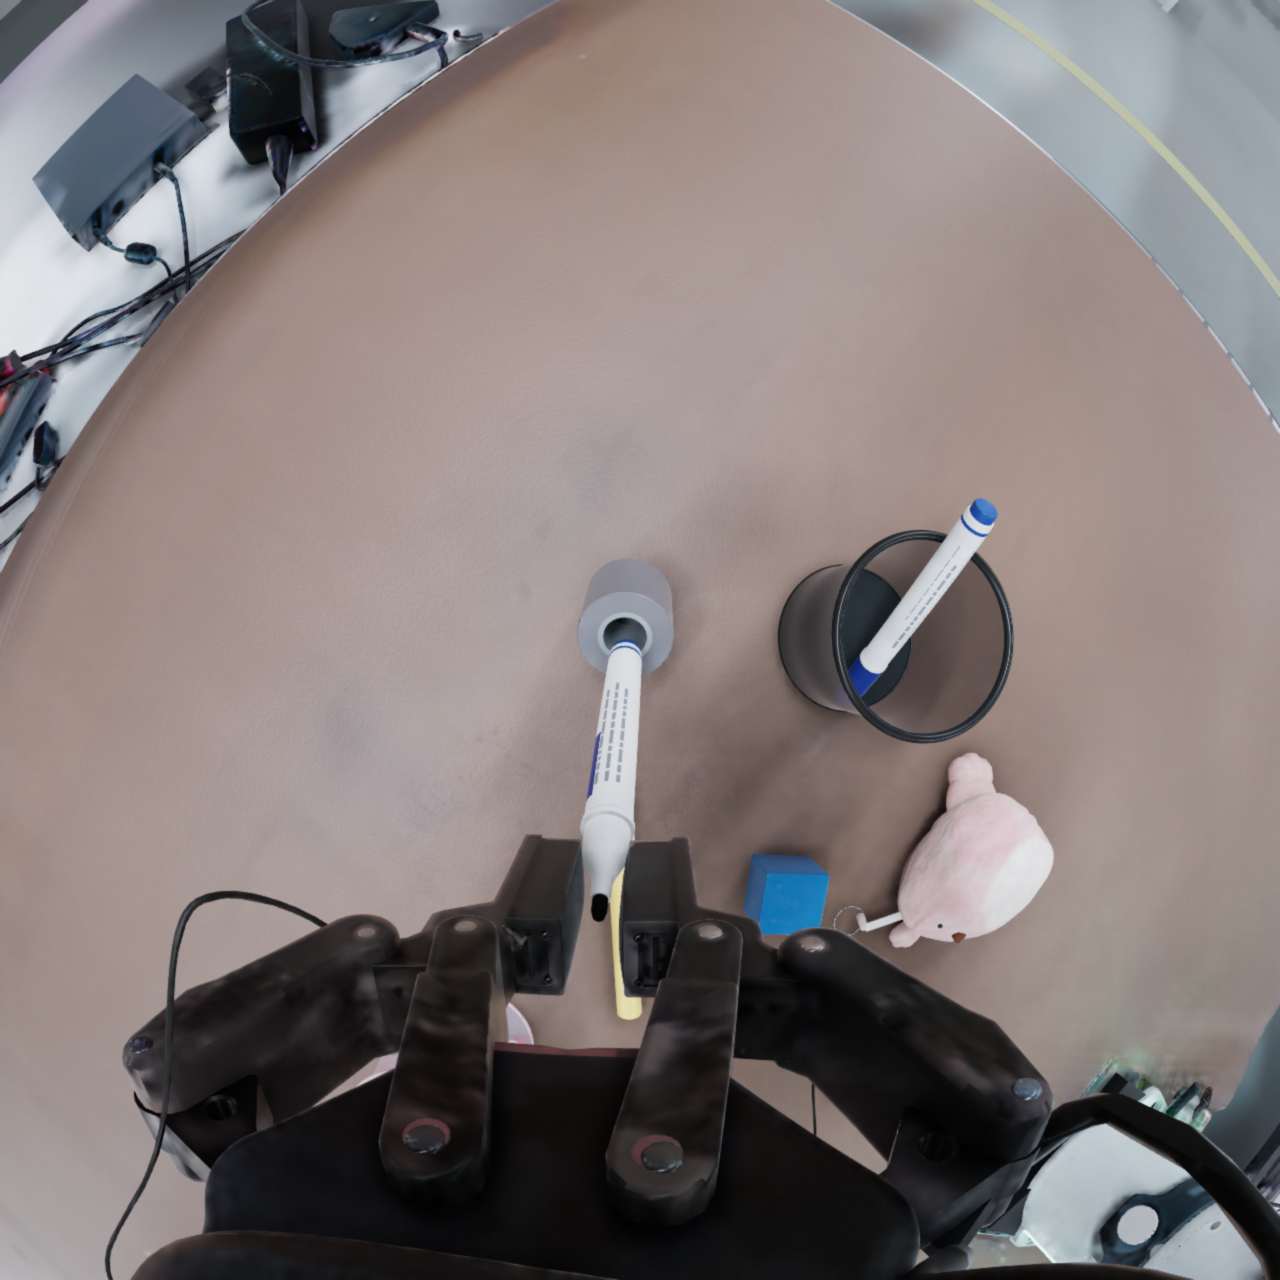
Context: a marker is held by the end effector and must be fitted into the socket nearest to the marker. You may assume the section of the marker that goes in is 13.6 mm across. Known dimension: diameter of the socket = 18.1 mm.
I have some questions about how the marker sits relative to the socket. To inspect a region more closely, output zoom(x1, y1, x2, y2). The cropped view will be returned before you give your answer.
zoom(560, 560, 710, 710)
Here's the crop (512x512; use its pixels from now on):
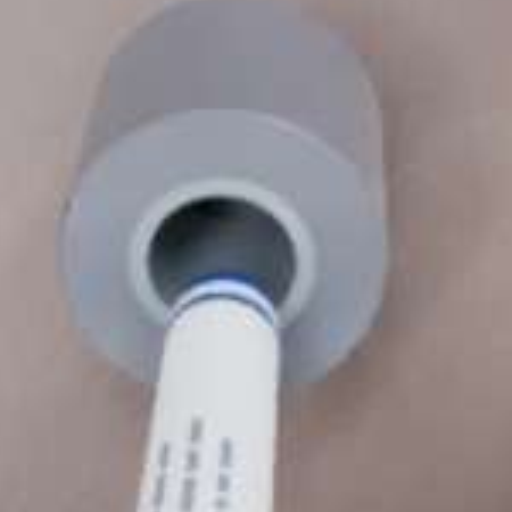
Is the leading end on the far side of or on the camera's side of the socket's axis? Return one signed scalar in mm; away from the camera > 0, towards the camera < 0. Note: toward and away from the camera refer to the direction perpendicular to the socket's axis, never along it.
+6.2
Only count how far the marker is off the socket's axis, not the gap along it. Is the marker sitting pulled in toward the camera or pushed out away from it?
Pushed out away from the camera, 6.2 mm.
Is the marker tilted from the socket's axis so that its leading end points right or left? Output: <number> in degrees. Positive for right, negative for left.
0
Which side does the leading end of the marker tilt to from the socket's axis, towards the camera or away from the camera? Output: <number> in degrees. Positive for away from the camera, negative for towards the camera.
0
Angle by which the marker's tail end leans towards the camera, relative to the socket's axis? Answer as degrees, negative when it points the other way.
0
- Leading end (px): x=226, y=310
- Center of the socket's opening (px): x=221, y=263
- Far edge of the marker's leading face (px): x=222, y=351
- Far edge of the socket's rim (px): x=215, y=329
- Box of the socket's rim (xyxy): [147, 196, 296, 329]
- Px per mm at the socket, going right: 8.3
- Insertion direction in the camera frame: [0.02, -0.45, 0.89]
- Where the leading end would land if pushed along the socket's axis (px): x=226, y=309
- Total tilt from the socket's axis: 1°
